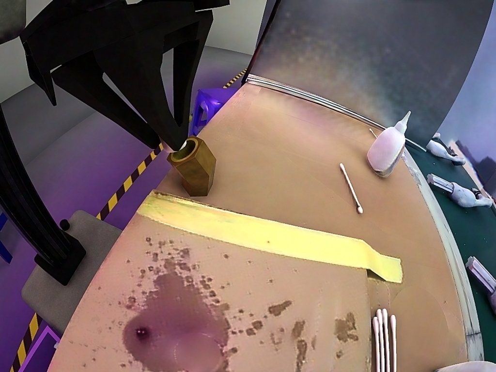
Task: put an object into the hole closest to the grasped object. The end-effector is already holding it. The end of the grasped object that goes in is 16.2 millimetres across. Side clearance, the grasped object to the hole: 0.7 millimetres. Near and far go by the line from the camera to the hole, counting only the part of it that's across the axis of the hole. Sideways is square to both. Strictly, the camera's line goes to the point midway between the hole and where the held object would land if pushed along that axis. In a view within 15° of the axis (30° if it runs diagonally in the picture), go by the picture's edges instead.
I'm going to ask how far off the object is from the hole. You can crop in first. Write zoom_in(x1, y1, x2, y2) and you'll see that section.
zoom_in(140, 100, 240, 200)
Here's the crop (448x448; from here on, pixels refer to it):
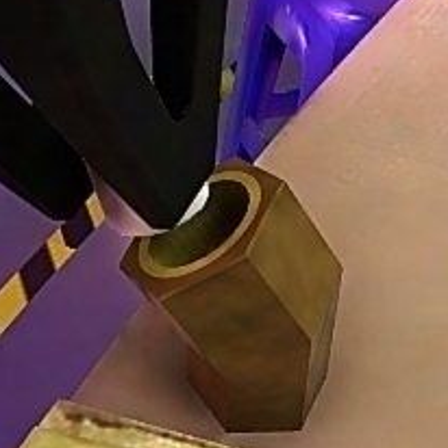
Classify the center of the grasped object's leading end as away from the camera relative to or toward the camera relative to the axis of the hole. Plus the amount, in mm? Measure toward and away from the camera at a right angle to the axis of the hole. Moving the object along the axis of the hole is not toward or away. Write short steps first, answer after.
Leading end at x=157, y=206, hole at x=197, y=222
Gap along the axis ≈ 4.4 mm
Pushed straight in, it lands at x=173, y=225
Its miss has a component of 12.8 px away from the camera
Scale that way ≈ 3.42 px/mm
Offset = 12.8 / 3.42 = 3.7 mm
Answer: Away, 3.7 mm
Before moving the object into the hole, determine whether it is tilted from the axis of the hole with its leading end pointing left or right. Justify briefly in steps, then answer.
Leading end at x=157, y=206
10 mm back along its center line: x=139, y=148
If it were straight, that would be at x=121, y=158
The difference has a component of 21.1 px right
At about 7.05 px/mm, that's 21.1 / 7.05 = 3.0 mm
Its back end leans asin(3.0 / 10) = 17° that way, so its leading end points left
Answer: Left
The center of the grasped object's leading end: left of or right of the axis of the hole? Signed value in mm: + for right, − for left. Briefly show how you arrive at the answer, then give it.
Leading end at x=157, y=206, hole at x=197, y=222
Gap along the axis ≈ 4.4 mm
Pushed straight in, it lands at x=173, y=225
Its miss has a component of 21.2 px left
Scale that way ≈ 6.72 px/mm
Offset = 21.2 / 6.72 = 3.2 mm
Answer: -3.2
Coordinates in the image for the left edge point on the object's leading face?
x=109, y=227
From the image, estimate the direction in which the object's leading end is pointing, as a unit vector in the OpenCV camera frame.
[0.07, 0.72, 0.70]
